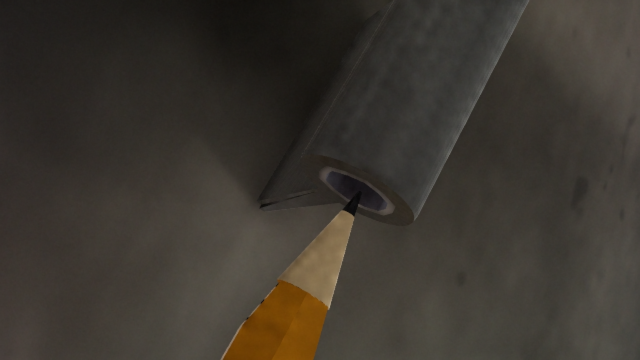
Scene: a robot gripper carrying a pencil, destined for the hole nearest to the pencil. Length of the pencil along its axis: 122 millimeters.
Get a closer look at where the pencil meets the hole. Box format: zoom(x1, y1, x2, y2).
zoom(150, 40, 460, 350)
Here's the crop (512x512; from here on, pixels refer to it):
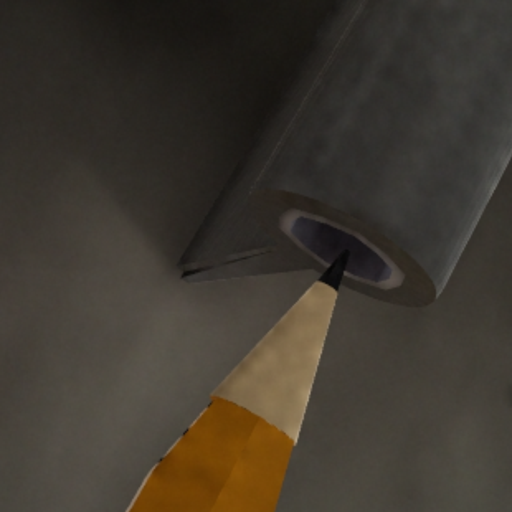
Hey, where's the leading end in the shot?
[347, 250]
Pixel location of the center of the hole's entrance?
[340, 250]
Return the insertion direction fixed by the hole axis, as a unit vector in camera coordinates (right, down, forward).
[0.48, -0.83, 0.30]
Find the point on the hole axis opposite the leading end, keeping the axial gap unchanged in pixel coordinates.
[332, 263]
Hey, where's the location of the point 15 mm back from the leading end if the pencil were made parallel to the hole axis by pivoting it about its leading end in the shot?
[216, 487]
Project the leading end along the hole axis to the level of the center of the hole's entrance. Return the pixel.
[355, 236]
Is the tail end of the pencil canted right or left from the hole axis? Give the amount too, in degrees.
Left, 0.2 degrees
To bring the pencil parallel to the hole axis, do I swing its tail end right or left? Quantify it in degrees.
Right, 0.2 degrees
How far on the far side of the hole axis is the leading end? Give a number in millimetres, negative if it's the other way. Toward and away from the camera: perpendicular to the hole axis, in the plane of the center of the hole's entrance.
-3.6
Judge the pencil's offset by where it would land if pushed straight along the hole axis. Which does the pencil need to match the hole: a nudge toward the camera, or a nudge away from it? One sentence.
It needs a nudge away from the camera.
